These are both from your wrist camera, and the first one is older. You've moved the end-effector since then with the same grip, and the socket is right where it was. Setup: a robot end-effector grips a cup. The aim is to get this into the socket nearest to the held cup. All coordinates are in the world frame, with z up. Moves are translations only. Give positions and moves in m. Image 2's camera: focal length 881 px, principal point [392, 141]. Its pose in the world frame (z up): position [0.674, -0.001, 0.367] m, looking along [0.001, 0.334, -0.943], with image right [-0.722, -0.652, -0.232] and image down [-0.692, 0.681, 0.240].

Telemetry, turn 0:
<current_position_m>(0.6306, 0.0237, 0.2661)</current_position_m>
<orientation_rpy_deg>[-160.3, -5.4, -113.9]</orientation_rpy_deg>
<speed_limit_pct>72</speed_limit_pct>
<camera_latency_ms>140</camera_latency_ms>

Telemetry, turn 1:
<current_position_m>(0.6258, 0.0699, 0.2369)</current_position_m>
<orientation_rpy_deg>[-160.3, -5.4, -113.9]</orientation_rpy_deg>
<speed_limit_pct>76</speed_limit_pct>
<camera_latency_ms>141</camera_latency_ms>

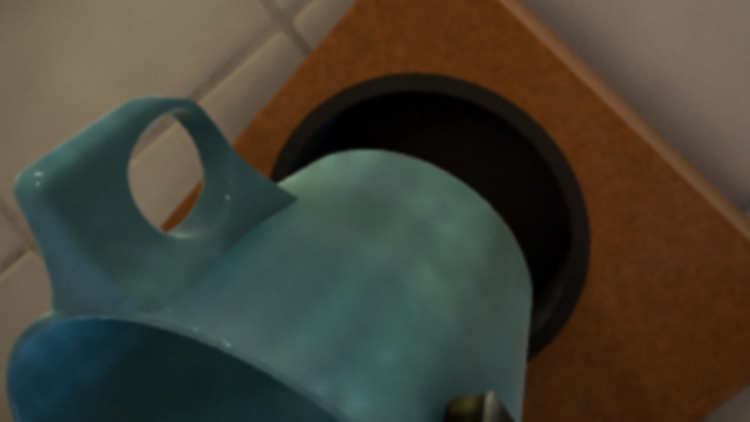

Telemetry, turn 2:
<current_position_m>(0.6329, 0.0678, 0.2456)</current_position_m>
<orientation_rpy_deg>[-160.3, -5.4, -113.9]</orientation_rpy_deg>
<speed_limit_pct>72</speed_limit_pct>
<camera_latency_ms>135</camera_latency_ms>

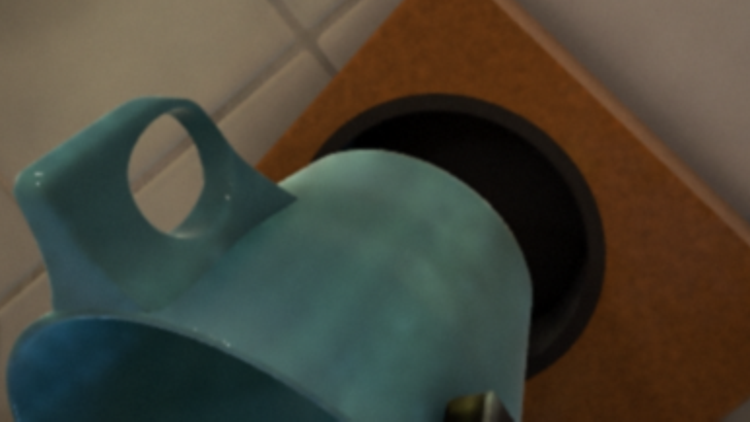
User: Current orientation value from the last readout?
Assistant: [-160.3, -5.4, -113.9]
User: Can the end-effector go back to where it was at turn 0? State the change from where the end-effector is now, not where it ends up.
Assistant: (-0.0023, -0.0441, 0.0205)
